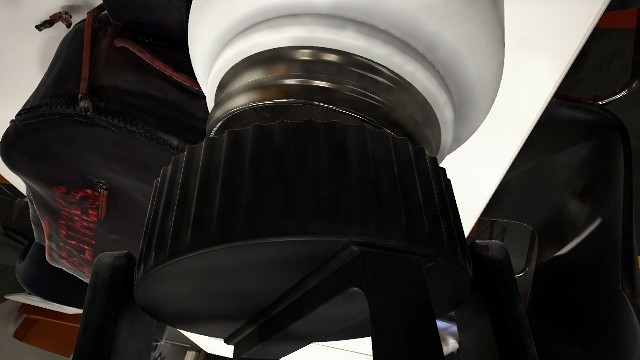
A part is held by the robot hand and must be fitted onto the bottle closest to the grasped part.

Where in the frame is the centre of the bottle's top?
[314, 177]
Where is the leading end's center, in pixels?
[304, 209]
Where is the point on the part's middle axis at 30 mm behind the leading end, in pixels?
[307, 340]
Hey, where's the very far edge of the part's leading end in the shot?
[292, 263]
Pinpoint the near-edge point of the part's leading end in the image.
[324, 117]
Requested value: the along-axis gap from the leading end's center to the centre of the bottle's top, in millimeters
10.9 mm
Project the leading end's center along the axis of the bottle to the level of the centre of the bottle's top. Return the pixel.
[313, 171]
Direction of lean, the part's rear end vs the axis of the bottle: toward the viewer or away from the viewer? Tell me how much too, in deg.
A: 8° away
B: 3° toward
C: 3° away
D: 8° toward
B
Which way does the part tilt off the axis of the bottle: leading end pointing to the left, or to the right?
left
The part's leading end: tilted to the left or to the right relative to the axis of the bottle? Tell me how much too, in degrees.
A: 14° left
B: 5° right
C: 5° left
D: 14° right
A
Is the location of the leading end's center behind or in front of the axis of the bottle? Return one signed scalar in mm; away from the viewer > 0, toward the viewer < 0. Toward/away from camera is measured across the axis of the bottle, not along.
-2.7
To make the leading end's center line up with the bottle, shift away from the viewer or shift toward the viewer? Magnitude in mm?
away, 2.7 mm
